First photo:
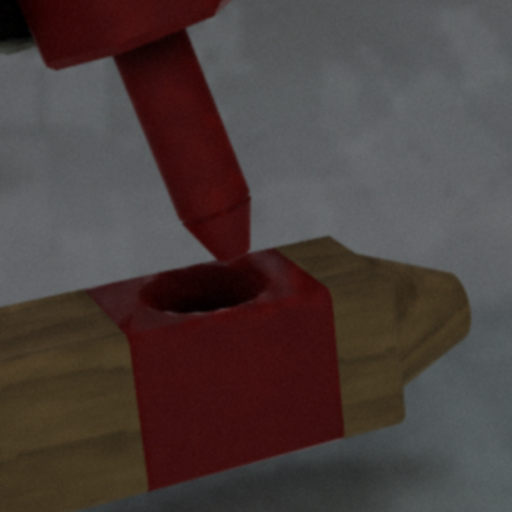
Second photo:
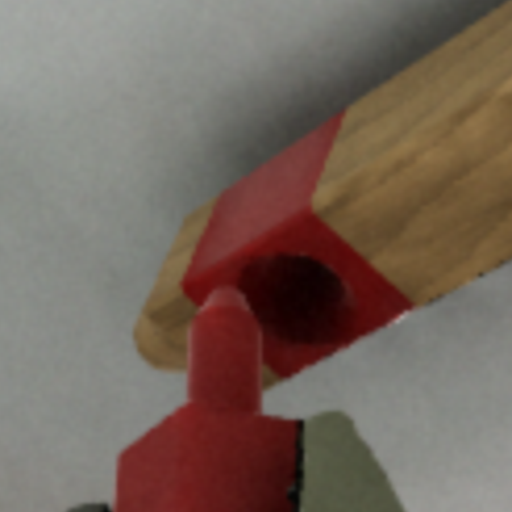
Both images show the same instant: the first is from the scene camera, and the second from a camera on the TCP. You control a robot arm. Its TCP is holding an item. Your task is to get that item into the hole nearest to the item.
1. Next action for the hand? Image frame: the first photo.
Swing the item's rear end 14.9° right and 5.8° toward the camera, pivoting on its leading end. Shift the item 3.2 mm left and 6.2 mm away from the camera. Then push it straight in.
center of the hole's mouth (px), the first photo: (204, 288)
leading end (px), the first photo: (235, 256)
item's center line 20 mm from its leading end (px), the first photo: (154, 55)
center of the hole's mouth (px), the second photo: (297, 300)
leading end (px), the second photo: (226, 296)
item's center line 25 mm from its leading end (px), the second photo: (221, 494)
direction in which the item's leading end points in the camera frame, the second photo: [0.04, -0.67, 0.74]
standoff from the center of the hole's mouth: 5.0 mm
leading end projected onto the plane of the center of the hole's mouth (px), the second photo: (240, 261)
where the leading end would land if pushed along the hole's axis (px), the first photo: (240, 307)
